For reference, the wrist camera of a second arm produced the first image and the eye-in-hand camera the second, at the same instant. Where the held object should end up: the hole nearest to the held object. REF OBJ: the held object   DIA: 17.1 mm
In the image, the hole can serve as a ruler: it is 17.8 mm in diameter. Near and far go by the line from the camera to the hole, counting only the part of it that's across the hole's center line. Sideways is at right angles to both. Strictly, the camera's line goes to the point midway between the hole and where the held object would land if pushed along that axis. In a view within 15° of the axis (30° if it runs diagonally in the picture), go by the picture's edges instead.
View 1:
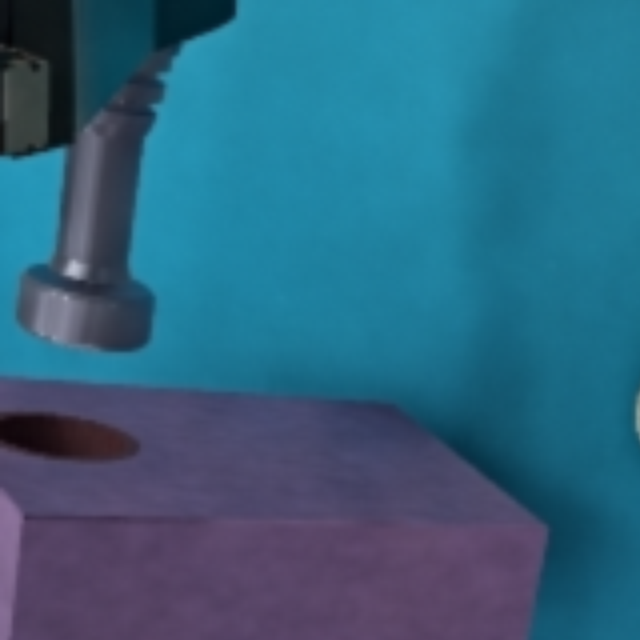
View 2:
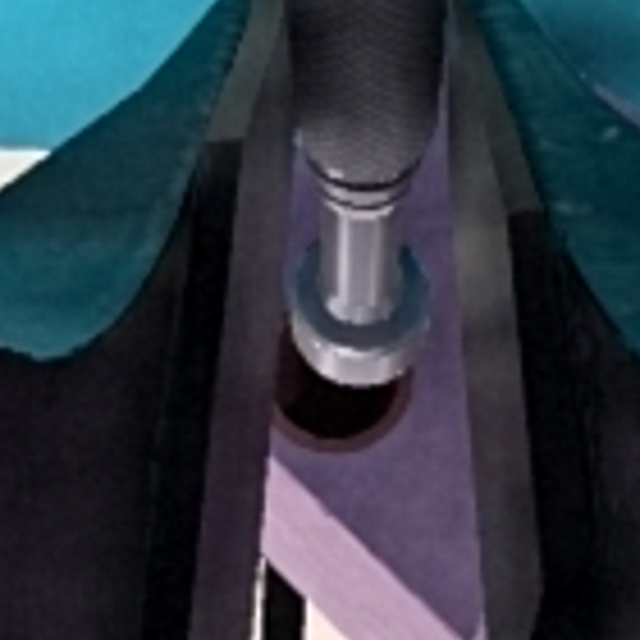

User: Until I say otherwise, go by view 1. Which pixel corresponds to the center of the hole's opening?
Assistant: [58, 436]

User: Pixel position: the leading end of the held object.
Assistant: [83, 334]

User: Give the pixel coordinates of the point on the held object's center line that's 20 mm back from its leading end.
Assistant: [98, 204]

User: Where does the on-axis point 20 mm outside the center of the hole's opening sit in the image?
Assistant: [71, 312]

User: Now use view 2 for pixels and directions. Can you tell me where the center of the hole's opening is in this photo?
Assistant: [333, 371]

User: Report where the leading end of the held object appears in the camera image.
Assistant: [359, 321]

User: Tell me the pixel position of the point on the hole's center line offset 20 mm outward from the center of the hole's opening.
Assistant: [333, 296]

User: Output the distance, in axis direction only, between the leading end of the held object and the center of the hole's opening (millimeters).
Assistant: 17.8 mm

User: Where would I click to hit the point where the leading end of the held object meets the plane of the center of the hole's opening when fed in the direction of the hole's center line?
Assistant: [358, 387]

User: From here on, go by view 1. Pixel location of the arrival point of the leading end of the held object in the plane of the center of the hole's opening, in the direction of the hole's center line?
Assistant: [71, 445]

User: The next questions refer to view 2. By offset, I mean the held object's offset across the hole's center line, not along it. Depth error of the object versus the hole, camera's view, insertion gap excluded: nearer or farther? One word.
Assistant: nearer

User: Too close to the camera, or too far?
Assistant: Too close.

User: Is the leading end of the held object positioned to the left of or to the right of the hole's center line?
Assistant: right

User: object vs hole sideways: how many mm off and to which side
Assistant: 3.3 mm, right

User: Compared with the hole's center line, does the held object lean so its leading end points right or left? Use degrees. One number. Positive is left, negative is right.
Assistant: 0.0
